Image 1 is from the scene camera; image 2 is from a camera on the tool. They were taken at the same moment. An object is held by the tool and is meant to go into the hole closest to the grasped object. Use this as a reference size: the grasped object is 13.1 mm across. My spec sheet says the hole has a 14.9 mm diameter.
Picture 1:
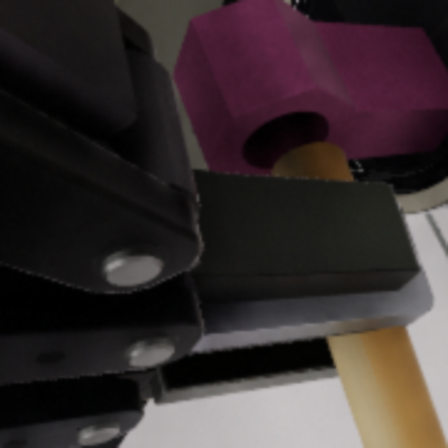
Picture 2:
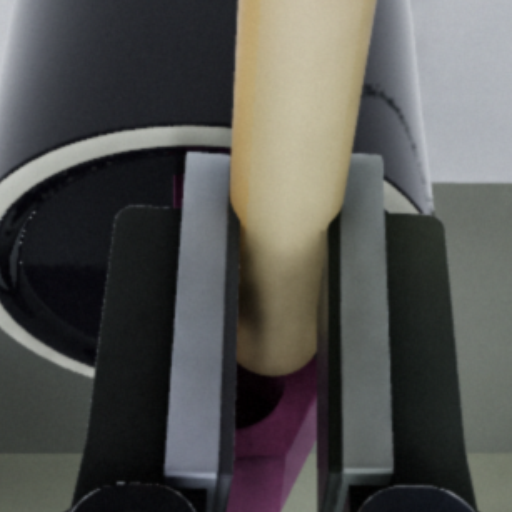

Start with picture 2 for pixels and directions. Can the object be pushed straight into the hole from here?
Not yet. Swing the object's tail end 5 deg away from the camera, pivoting on its leading end. Shift the object 5.5 mm left and 6.8 mm towards the camera. Then push it straight in.
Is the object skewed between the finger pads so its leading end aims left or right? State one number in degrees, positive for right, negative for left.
0
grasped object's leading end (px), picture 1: (308, 165)
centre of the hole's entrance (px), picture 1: (286, 141)
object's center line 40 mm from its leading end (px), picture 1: (383, 381)
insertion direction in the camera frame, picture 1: [-0.41, -0.83, 0.37]
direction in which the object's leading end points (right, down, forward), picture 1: [-0.33, -0.84, 0.42]
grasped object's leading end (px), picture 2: (272, 331)
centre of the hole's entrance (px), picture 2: (229, 377)
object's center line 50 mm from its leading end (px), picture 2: (297, 93)
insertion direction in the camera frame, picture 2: [-0.05, 0.59, 0.80]
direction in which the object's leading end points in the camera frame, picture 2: [-0.06, 0.52, 0.86]
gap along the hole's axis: 1.0 mm
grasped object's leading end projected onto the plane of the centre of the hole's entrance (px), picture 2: (272, 335)
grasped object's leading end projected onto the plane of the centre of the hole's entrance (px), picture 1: (306, 161)
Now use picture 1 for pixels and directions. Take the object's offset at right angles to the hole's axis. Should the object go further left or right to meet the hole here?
left
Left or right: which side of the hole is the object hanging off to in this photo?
right
